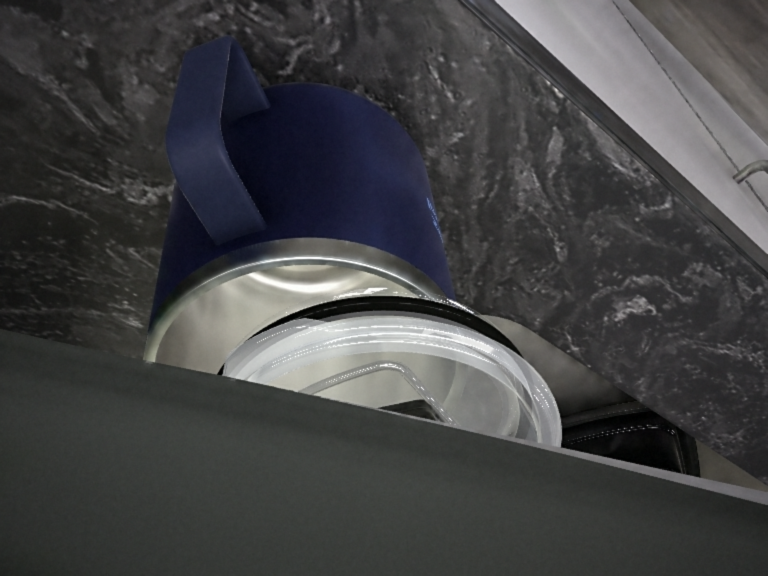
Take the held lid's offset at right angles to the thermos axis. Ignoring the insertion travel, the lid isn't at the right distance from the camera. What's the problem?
It's too close to the camera.
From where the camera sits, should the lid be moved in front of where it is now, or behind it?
behind
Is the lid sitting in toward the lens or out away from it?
in
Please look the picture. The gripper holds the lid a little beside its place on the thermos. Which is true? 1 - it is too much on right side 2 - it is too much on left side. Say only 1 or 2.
1
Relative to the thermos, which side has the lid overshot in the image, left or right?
Right
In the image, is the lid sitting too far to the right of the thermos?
Yes
